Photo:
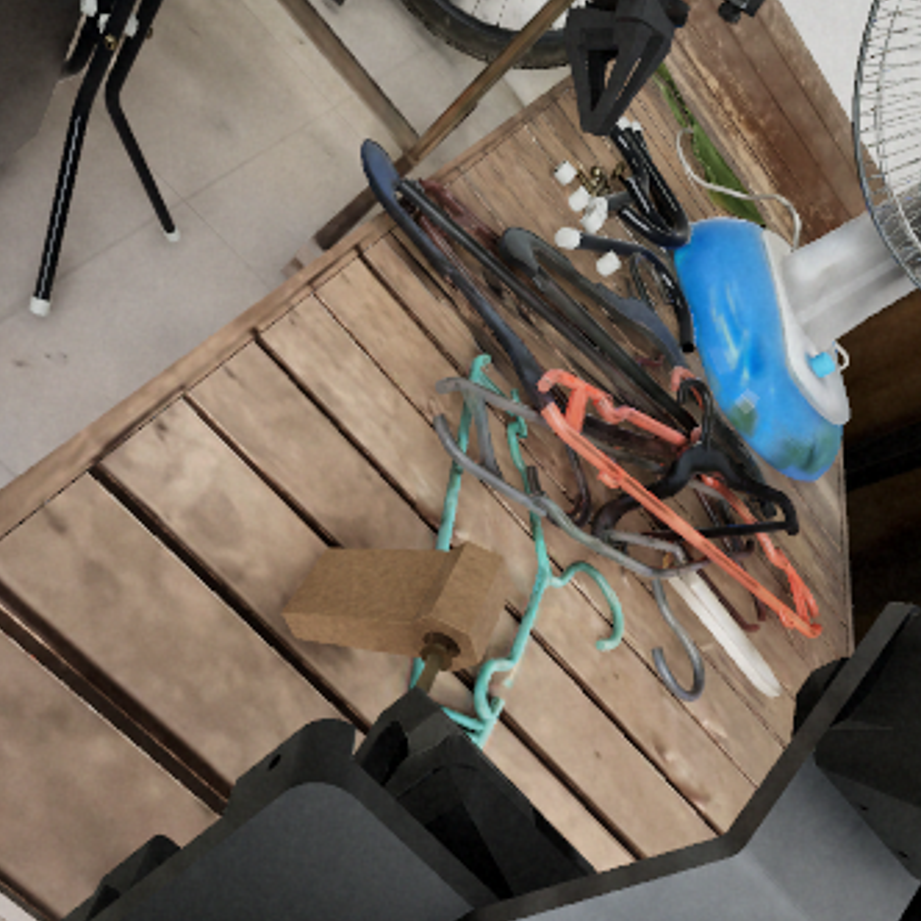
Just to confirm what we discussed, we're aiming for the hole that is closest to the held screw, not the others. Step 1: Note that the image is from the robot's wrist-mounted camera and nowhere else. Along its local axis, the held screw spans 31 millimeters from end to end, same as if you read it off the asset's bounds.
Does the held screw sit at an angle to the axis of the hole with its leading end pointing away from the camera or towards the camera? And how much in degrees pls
5 degrees away
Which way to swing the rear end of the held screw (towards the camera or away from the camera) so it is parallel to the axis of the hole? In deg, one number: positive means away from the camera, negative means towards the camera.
5
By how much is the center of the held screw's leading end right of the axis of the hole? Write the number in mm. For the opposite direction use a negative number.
0.3
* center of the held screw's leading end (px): (439, 651)
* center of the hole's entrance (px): (441, 645)
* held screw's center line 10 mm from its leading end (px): (427, 676)
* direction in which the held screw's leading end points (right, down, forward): [0.38, -0.54, 0.75]
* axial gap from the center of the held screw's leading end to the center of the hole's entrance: 4.6 mm
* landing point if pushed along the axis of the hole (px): (444, 640)
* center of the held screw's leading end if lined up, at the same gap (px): (435, 656)
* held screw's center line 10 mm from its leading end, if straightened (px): (426, 677)
